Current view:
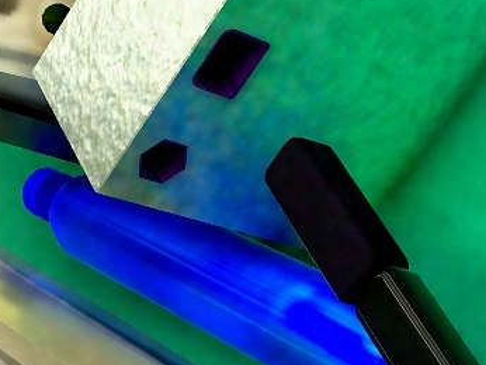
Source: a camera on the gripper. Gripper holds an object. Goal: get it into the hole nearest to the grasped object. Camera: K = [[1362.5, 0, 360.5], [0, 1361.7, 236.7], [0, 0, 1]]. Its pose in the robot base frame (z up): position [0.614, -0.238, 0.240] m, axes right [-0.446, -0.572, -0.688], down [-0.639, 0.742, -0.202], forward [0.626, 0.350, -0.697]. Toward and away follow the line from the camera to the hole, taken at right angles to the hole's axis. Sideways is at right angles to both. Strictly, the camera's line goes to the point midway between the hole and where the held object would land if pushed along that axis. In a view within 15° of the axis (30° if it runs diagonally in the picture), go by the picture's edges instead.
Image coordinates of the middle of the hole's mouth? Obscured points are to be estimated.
[230, 64]

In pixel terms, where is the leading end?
[291, 157]

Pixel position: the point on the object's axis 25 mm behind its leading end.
[346, 241]

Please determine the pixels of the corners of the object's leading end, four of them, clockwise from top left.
[289, 130], [325, 140], [294, 183], [257, 174]

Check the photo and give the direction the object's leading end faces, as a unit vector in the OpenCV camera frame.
[-0.44, -0.67, 0.59]

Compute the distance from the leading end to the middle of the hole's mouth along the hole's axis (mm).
30

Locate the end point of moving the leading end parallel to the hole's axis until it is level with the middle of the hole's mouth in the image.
[232, 71]

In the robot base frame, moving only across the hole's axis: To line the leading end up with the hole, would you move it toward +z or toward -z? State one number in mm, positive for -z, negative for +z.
-2

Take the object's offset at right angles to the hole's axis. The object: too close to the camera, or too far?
Too far

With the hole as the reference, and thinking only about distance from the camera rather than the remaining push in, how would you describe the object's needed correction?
Closer to the camera

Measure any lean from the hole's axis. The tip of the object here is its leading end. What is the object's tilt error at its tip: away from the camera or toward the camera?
The tip is off by 2° toward the camera.

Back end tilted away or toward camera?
away

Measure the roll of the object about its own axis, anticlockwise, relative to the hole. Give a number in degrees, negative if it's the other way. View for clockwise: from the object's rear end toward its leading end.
2

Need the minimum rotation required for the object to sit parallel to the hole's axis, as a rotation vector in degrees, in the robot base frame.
[0, 2, 2]

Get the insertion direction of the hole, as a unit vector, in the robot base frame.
[1.00, 0.00, 0.00]

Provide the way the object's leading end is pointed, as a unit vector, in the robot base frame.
[1.00, -0.04, 0.03]

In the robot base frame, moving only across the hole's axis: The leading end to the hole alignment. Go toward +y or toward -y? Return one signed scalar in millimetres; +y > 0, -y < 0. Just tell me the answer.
-1

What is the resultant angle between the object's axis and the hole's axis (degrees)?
3
